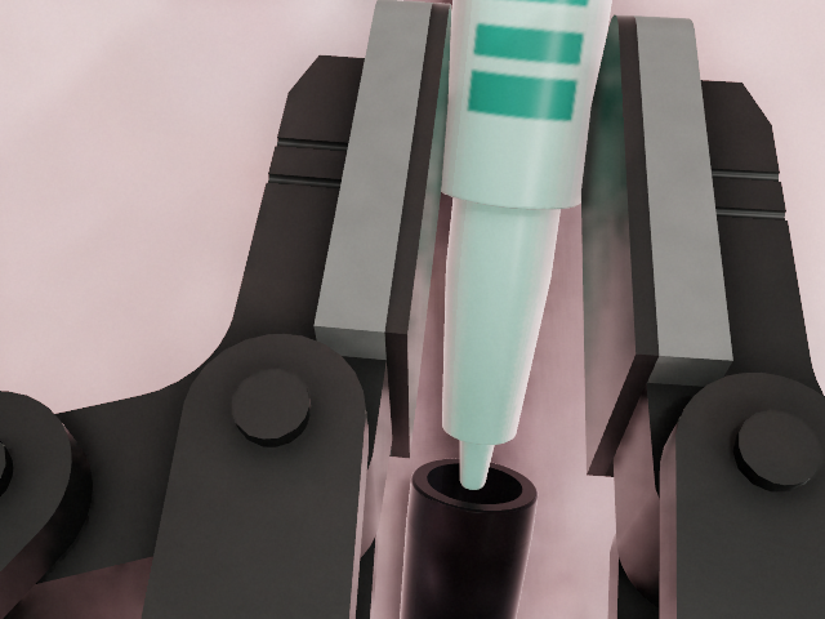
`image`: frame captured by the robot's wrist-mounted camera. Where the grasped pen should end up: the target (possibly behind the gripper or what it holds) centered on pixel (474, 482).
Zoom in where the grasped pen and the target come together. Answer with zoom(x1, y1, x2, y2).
zoom(300, 250, 620, 570)
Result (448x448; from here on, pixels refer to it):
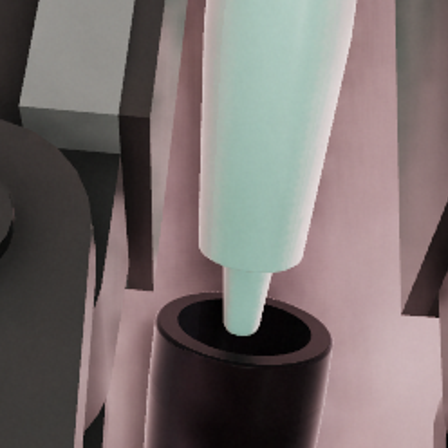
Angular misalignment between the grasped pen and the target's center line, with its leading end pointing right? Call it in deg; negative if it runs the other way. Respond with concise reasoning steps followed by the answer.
Leading end at (240, 331)
20 mm back along its center line: (266, 119)
If it were straight, that would be at (268, 113)
The difference has a component of 1.2 px left
At about 11.95 px/mm, that's 1.2 / 11.95 = 0.1 mm
Its back end leans asin(0.1 / 20) = 0° that way
Answer: 0
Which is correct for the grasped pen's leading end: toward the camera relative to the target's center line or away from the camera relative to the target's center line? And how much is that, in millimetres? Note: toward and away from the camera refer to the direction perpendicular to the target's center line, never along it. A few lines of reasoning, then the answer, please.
Leading end at (240, 331), target at (244, 326)
Gap along the axis ≈ 0.8 mm
Pushed straight in, it lands at (239, 339)
Its miss has a component of 13.9 px toward the camera
Scale that way ≈ 4.57 px/mm
Offset = 13.9 / 4.57 = 3.0 mm
Answer: 3.0 mm toward
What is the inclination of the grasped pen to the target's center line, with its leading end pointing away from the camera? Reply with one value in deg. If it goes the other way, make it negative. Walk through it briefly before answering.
Leading end at (240, 331)
20 mm back along its center line: (266, 119)
If it were straight, that would be at (268, 113)
The difference has a component of 5.2 px toward the camera
At about 2.93 px/mm, that's 5.2 / 2.93 = 1.8 mm
Its back end leans asin(1.8 / 20) = 5° that way, so its leading end points away from the camera
Answer: 5
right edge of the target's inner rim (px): (311, 335)
